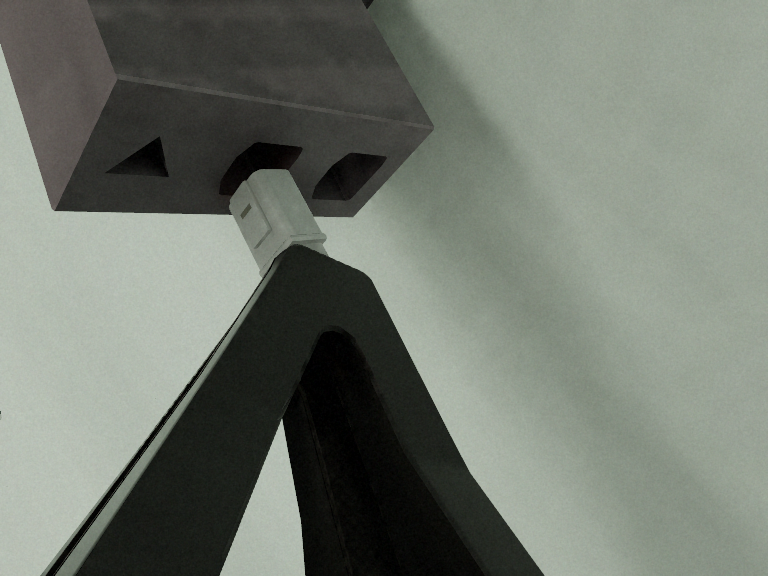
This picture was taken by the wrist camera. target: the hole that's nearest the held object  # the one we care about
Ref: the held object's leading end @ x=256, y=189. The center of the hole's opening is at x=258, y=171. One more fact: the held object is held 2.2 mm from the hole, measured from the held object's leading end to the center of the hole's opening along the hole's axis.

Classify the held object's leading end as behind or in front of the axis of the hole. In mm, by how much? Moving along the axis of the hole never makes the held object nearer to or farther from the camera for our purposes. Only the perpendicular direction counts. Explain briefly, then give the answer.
Leading end at x=256, y=189, hole at x=258, y=171
Gap along the axis ≈ 2.2 mm
Pushed straight in, it lands at x=252, y=179
Its miss has a component of 5.3 px away from the viewer
Scale that way ≈ 3.3 px/mm
Offset = 5.3 / 3.3 = 1.6 mm
So: 1.6 mm behind
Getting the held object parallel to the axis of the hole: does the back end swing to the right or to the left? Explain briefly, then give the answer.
Leading end at x=256, y=189
10 mm back along its center line: x=281, y=238
If it were straight, that would be at x=278, y=238
The difference has a component of 3.3 px to the right
At about 6.18 px/mm, that's 3.3 / 6.18 = 0.5 mm
Its back end leans asin(0.5 / 10) = 3° that way, so its leading end points to the left
So: Left
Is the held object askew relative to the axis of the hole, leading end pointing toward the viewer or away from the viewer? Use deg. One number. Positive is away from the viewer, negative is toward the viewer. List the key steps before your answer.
Leading end at x=256, y=189
10 mm back along its center line: x=281, y=238
If it were straight, that would be at x=278, y=238
The difference has a component of 1.1 px away from the viewer
At about 2.84 px/mm, that's 1.1 / 2.84 = 0.4 mm
Its back end leans asin(0.4 / 10) = 2° that way, so its leading end points toward the viewer
So: -2
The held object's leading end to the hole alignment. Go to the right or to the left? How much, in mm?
1.5 mm right
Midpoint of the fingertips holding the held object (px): x=302, y=288
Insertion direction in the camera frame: [-0.41, -0.84, 0.34]
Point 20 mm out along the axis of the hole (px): x=303, y=271
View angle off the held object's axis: 61°
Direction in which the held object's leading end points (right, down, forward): [-0.46, -0.83, 0.30]
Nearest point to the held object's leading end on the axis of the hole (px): x=263, y=181
